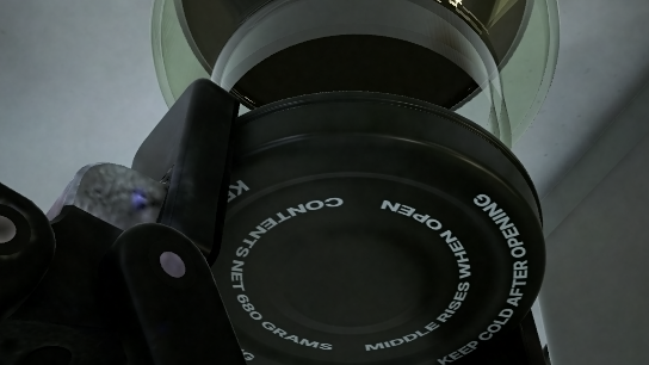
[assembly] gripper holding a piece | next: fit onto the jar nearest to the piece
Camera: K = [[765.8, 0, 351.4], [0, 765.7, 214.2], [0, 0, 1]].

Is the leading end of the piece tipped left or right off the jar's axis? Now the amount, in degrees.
0 degrees
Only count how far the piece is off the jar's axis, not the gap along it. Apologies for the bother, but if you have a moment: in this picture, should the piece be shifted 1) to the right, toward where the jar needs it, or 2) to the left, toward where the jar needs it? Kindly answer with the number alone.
1
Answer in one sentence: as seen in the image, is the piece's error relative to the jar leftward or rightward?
Its error is leftward.
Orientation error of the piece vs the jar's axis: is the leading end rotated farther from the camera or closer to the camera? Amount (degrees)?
1 degree farther
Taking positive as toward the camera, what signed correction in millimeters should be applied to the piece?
+3 mm
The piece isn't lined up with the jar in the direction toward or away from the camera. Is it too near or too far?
Too far
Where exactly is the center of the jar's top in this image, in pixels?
(355, 158)
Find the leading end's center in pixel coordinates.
(350, 243)
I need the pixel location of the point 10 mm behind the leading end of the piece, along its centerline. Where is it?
(350, 286)
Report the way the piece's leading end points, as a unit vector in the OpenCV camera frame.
[0.00, -0.71, 0.70]
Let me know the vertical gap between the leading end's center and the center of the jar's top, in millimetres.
20
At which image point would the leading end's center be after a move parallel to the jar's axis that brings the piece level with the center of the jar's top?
(350, 168)
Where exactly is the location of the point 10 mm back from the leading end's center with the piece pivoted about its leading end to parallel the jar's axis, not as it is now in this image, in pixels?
(351, 286)
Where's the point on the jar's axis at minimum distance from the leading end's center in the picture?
(356, 232)
